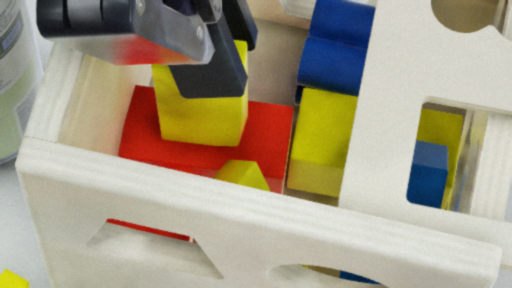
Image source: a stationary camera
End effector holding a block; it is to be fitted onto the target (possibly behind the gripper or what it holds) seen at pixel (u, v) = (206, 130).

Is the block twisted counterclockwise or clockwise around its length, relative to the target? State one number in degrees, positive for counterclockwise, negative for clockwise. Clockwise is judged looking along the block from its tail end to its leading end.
1
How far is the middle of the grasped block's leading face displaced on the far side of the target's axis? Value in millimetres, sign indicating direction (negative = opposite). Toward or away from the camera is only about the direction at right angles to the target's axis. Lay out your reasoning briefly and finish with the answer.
Leading end at [204, 127], target at [206, 130]
Gap along the axis ≈ 2.6 mm
Pushed straight on, it lands at [204, 130]
Its miss has a component of 0.2 px towards the camera
Scale that way ≈ 2.58 px/mm
Offset = 0.2 / 2.58 = 0.1 mm
Answer: -0.1
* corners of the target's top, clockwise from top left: [130, 82], [294, 105], [284, 178], [117, 155]
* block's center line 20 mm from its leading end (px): [203, 104]
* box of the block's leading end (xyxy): [161, 105, 246, 147]
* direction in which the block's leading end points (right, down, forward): [-0.01, 0.38, 0.92]
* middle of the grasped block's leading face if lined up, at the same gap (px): [206, 127]
